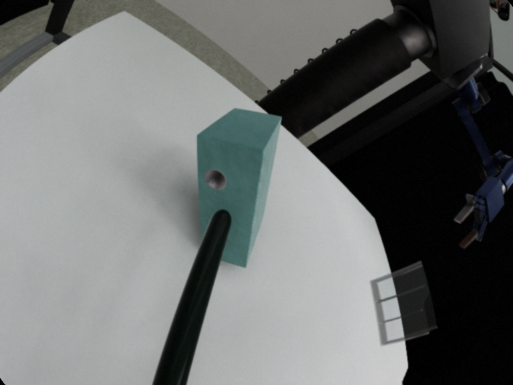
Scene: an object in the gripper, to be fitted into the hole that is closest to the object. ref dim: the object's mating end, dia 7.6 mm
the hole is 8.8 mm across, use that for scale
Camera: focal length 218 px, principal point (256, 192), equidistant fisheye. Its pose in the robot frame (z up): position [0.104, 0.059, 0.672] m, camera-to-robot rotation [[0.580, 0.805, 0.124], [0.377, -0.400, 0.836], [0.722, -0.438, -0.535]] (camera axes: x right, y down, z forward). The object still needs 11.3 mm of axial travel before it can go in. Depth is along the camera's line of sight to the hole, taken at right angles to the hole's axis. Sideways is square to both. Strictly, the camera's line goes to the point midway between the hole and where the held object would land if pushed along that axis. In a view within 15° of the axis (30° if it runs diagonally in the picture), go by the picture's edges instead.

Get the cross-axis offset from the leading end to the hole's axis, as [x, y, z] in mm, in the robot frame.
[-9.2, -2.0, -2.0]
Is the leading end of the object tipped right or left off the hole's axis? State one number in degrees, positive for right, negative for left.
-7
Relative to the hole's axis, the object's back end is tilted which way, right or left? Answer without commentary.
Right
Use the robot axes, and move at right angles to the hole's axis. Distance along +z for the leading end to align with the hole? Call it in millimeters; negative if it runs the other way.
-2.0
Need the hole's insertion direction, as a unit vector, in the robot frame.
[-0.21, 0.98, 0.00]
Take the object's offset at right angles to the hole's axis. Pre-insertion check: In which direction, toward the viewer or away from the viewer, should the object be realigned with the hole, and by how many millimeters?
Toward the viewer, 0.8 mm
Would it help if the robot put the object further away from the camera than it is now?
No
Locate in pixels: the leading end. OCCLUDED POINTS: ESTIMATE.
(224, 211)
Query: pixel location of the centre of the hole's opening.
(215, 179)
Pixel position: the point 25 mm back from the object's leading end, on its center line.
(204, 268)
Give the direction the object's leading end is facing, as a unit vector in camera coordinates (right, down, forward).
[0.13, -0.60, 0.79]
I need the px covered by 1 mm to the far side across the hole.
1.9
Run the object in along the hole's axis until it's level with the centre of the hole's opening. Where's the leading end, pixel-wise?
(234, 194)
